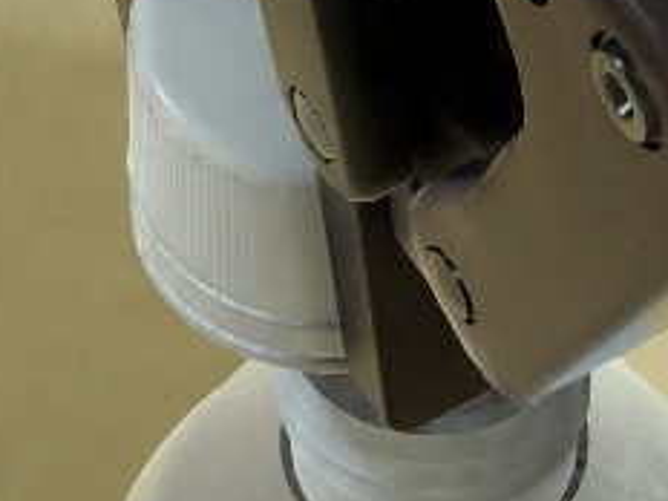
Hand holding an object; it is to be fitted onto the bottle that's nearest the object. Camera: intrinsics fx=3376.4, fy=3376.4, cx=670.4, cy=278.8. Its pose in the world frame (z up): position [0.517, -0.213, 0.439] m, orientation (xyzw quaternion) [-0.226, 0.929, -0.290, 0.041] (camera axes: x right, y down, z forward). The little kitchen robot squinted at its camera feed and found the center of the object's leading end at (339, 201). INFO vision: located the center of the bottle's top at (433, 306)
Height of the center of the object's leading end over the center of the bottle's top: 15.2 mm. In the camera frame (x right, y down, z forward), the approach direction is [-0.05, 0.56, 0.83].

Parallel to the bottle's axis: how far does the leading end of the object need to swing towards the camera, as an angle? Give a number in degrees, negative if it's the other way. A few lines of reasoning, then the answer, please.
Leading end at (339, 201)
10 mm back along its center line: (336, 126)
If it were straight, that would be at (335, 125)
The difference has a component of 0.8 px closer to the camera
At about 10.58 px/mm, that's 0.8 / 10.58 = 0.1 mm
Its upper end leans asin(0.1 / 10) = 1° that way, so its leading end points farther from the camera
So: 1
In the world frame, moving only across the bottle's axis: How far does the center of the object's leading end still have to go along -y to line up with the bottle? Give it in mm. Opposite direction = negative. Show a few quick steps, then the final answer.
Move right ≈ 7.3 mm, along [-0.86, -0.50, 0.00]
Move farther from the camera ≈ -0.1 mm, along [0.50, -0.86, 0.00]
y: 7.3 × -0.5 + -0.1 × -0.86 = -3.6 mm
So: 3.6
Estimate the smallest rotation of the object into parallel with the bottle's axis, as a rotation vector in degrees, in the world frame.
[0, 0, 0]
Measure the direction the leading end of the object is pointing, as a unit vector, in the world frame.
[0.00, -0.01, -1.00]
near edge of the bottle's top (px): (438, 437)
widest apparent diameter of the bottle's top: 304 px
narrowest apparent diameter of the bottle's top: 253 px
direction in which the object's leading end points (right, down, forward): [-0.06, 0.55, 0.83]
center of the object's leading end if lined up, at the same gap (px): (433, 200)
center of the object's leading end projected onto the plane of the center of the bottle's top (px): (344, 307)
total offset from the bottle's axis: 7.3 mm
